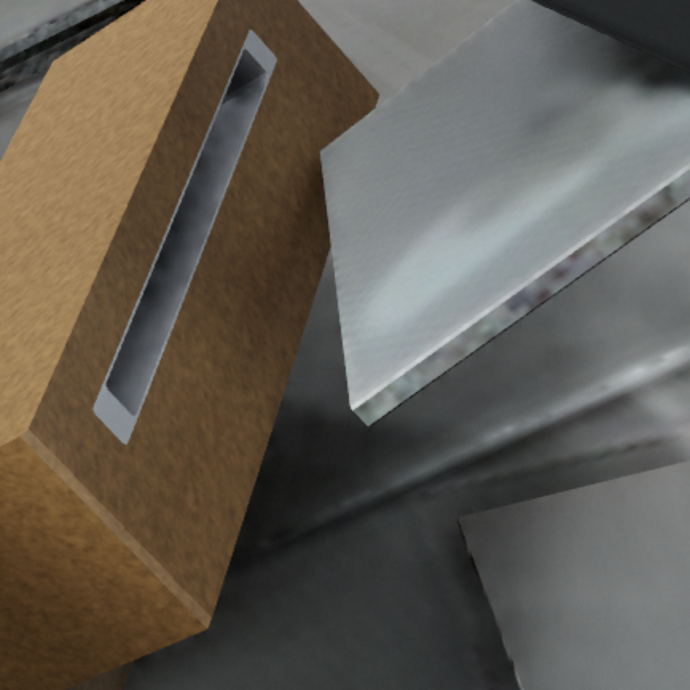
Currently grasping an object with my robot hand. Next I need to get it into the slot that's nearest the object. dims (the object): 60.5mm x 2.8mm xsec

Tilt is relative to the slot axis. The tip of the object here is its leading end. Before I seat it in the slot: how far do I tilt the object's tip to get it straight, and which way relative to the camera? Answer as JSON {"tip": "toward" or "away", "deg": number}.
{"tip": "away", "deg": 15.3}
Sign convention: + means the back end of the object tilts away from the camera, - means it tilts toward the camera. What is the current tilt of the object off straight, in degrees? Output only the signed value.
+15.3
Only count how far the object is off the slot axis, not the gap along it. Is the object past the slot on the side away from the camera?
Yes
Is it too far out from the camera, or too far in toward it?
Too far out from the camera, 3.7 mm.
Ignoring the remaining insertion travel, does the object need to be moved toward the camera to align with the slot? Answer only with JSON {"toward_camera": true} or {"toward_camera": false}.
{"toward_camera": true}
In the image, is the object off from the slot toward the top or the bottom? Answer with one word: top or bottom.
bottom
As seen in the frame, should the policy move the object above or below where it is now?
Above
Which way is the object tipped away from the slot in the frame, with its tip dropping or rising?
dropping
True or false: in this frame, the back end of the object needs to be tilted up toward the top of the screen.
False
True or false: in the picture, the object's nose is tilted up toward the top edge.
False
